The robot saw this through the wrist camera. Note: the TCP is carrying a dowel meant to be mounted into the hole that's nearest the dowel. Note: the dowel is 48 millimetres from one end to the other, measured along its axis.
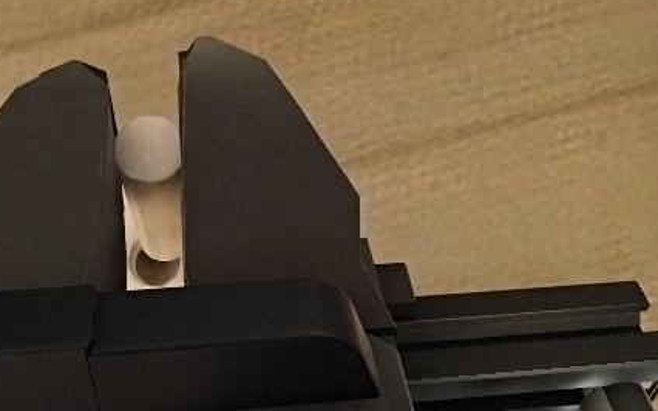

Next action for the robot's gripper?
Swing the dowel's upper end 10 degrees down in the image, pivoting on its lower end. Move the dowel 2.0 mm left and 4.2 mm down in the image. Then guide it straight in.
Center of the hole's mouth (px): [154, 260]
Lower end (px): [165, 237]
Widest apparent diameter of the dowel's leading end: 51 px
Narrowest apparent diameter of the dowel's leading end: 49 px
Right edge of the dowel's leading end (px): [190, 237]
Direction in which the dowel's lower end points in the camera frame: [-0.07, 0.33, 0.94]
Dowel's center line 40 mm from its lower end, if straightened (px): [160, 215]
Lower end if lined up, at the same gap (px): [153, 259]
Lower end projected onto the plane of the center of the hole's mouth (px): [165, 238]
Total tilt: 10 degrees
